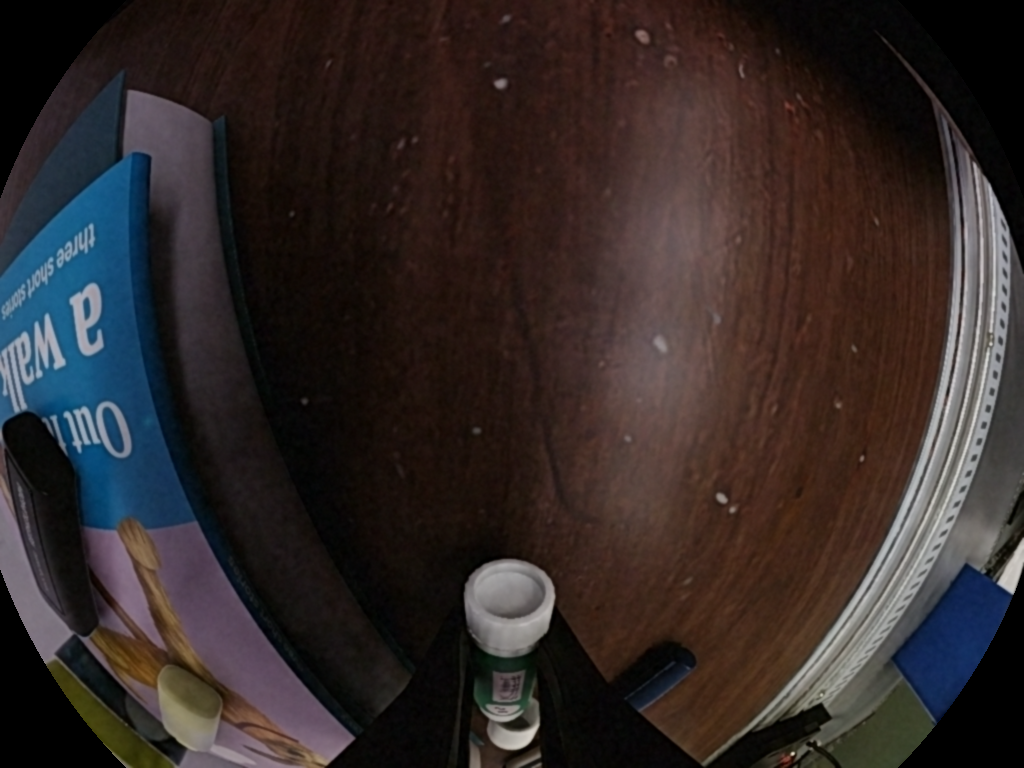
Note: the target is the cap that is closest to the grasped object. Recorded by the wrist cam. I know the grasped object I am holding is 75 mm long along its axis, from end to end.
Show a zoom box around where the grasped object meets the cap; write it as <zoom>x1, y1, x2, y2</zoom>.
<zoom>400, 578, 590, 768</zoom>
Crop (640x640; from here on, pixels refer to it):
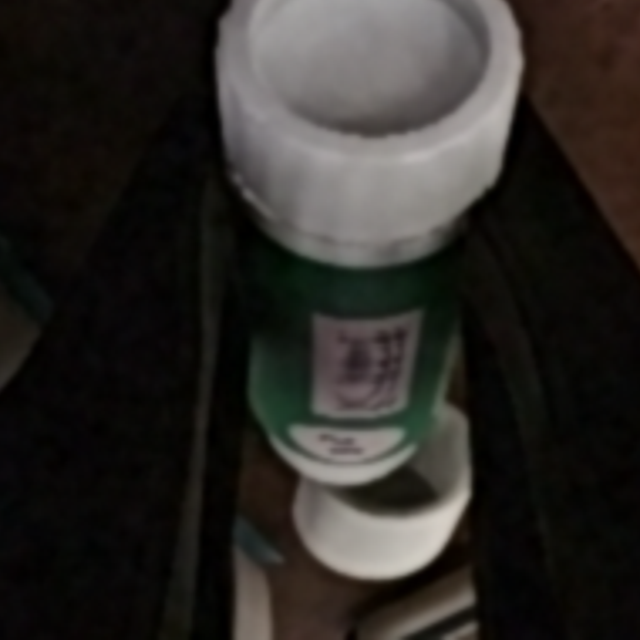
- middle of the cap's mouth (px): [395, 449]
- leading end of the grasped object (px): [343, 425]
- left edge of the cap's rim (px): [322, 431]
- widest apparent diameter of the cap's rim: 149 px
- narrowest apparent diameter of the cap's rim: 115 px
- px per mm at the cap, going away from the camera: 7.0
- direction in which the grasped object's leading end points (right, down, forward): [-0.04, 0.93, 0.37]
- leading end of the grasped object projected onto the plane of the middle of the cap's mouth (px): [332, 465]
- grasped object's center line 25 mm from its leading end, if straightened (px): [373, 311]
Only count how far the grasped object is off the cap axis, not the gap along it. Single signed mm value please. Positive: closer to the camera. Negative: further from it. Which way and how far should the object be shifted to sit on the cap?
-4.2
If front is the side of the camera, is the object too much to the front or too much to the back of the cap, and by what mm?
Too much to the front, 4.2 mm.
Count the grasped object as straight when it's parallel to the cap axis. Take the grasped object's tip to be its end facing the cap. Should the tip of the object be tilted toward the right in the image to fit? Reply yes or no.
no
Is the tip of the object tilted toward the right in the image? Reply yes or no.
yes
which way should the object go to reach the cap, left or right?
right
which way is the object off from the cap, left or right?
left
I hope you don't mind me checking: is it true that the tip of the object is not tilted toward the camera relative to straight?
Yes
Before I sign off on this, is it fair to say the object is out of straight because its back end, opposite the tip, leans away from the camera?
No
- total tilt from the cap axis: 10°
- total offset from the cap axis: 7.5 mm
